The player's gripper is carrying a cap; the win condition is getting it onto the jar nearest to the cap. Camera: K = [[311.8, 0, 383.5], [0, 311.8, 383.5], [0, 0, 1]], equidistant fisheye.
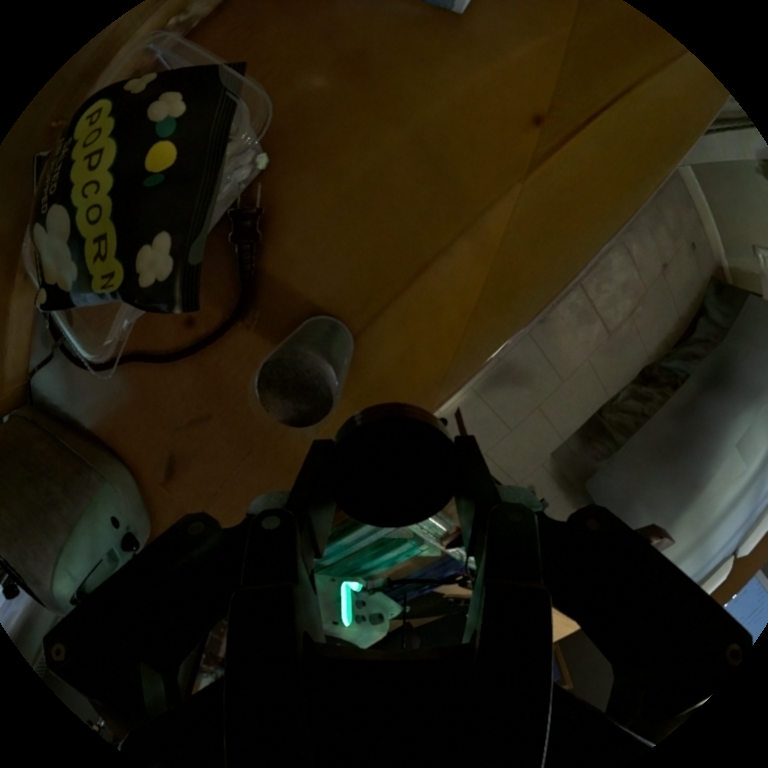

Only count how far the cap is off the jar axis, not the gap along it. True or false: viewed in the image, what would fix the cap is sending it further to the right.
False
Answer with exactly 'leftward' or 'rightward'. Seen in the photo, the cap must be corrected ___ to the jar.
leftward
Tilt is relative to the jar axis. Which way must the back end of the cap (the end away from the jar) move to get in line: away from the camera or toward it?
Away from the camera
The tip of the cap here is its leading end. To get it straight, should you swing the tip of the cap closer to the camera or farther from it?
closer
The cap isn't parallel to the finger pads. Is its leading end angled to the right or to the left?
left
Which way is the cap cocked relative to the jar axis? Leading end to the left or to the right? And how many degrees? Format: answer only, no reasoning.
0°
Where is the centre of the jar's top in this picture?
(294, 393)
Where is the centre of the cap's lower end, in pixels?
(392, 459)
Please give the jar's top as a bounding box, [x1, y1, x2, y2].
[256, 354, 333, 427]
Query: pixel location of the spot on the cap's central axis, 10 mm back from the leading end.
(394, 475)
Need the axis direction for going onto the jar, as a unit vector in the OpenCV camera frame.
[-0.01, -0.38, 0.92]
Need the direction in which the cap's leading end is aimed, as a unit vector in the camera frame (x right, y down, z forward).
[-0.04, -0.31, 0.95]
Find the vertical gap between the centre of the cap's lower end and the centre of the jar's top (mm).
35.5
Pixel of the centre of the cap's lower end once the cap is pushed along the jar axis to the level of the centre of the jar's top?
(389, 413)
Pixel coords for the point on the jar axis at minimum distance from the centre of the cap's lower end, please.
(270, 433)
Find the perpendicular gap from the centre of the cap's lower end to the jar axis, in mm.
44.7
